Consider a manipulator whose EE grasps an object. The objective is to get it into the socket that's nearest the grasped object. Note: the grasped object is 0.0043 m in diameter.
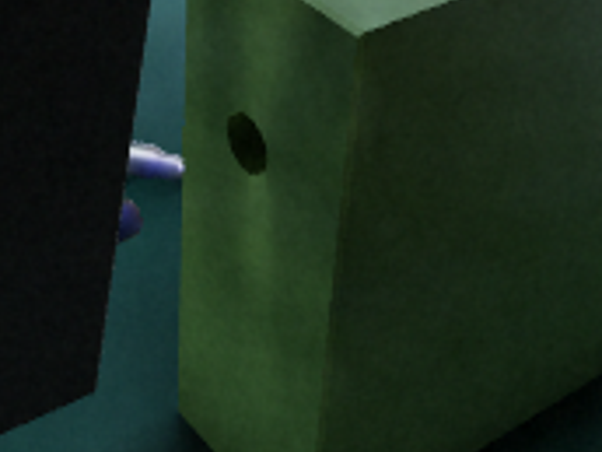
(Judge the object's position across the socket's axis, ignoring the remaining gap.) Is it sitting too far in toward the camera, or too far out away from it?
Too far out away from it
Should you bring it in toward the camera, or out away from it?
In toward the camera
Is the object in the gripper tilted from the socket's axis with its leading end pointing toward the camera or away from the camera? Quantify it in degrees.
away, 4°
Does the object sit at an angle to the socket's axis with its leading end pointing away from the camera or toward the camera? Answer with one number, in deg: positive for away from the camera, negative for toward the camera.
4
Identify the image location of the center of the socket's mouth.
[246, 143]
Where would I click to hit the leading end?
[132, 215]
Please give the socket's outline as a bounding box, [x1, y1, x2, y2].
[226, 111, 267, 175]
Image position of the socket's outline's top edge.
[233, 112]
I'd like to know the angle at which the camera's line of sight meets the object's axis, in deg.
61°
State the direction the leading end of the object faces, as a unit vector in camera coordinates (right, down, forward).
[0.77, -0.28, 0.57]
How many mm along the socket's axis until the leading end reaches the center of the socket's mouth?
11 mm
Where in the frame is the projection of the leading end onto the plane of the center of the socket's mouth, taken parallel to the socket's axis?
[250, 166]
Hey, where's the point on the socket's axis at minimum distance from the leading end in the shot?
[128, 191]
